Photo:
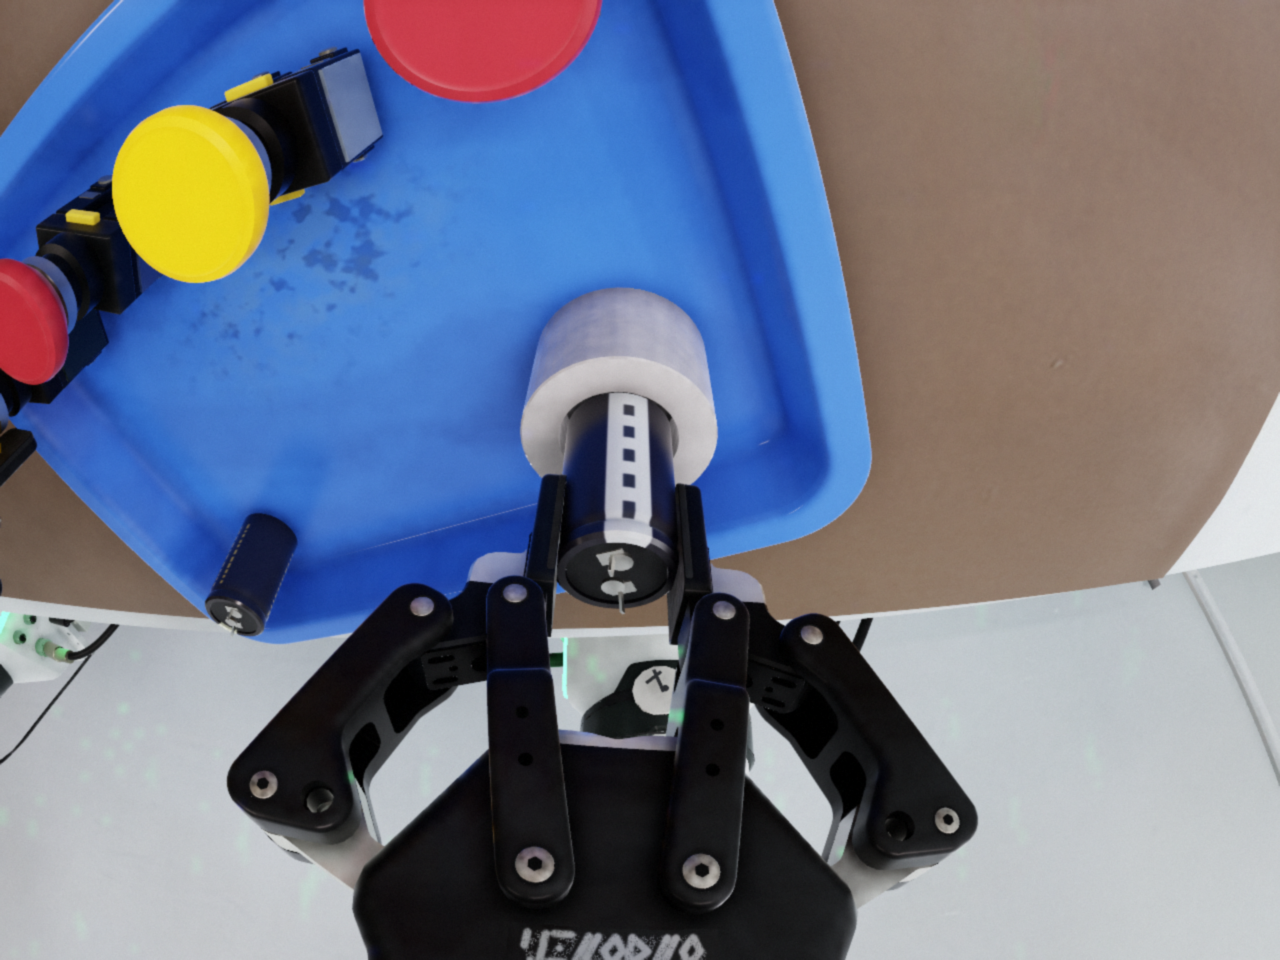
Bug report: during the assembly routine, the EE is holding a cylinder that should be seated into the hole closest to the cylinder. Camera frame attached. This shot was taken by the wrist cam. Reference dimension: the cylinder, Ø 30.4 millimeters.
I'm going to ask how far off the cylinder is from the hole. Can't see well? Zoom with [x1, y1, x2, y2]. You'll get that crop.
[410, 260, 800, 650]
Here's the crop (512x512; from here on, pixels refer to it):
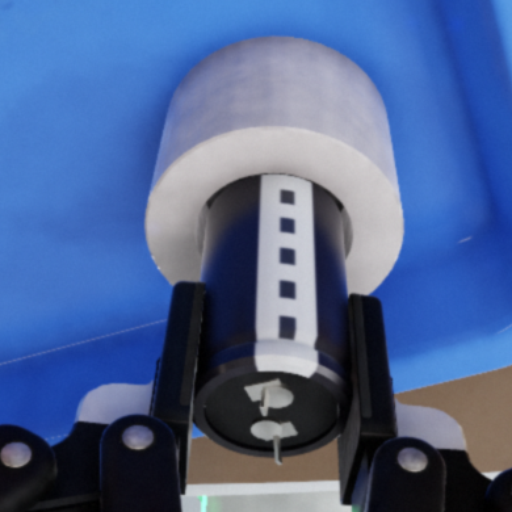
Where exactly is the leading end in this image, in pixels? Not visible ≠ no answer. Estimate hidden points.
[274, 225]
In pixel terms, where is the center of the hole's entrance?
[273, 237]
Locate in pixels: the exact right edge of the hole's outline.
[352, 239]
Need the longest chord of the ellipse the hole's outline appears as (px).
158
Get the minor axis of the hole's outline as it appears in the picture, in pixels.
120
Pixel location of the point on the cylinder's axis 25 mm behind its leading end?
[273, 306]
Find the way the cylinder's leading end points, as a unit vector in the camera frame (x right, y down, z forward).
[-0.01, -0.70, 0.71]
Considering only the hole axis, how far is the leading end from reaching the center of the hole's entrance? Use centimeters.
0.1 cm
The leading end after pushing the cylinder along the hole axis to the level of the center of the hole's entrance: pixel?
[274, 224]
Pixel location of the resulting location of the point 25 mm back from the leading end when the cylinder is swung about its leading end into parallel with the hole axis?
[272, 305]
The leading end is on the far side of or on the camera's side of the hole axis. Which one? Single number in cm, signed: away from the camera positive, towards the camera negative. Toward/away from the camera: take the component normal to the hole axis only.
-0.4
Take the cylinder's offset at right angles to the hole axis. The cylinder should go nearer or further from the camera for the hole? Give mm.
Further, 4 mm.
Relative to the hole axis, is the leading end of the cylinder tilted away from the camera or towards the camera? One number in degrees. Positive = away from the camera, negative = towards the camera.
-1
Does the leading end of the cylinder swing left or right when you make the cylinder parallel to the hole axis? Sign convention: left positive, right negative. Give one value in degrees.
0
